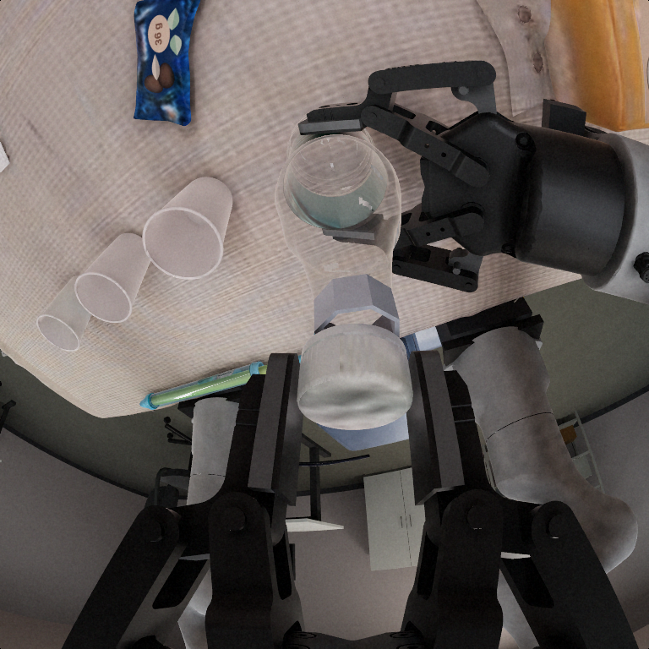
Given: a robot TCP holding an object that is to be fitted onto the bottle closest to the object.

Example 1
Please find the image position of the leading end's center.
x=354, y=358
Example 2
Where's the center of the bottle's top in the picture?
x=358, y=337
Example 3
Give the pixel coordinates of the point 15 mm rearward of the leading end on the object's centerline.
x=355, y=402
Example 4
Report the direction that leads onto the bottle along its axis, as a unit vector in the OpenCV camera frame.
[-0.03, -0.74, 0.67]
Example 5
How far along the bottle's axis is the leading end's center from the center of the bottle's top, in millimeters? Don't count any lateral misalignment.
4 mm
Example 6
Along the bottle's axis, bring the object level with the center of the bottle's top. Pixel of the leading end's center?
x=352, y=348
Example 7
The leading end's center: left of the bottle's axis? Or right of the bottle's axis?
Left
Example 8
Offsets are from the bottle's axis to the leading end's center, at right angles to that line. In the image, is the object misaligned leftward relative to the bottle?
Yes
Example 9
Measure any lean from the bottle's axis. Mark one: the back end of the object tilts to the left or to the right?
left
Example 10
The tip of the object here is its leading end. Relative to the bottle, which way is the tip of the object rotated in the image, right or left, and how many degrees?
Right, 4 degrees
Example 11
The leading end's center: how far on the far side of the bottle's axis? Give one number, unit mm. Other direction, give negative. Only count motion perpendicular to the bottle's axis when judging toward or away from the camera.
5
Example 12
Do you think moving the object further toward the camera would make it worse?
No
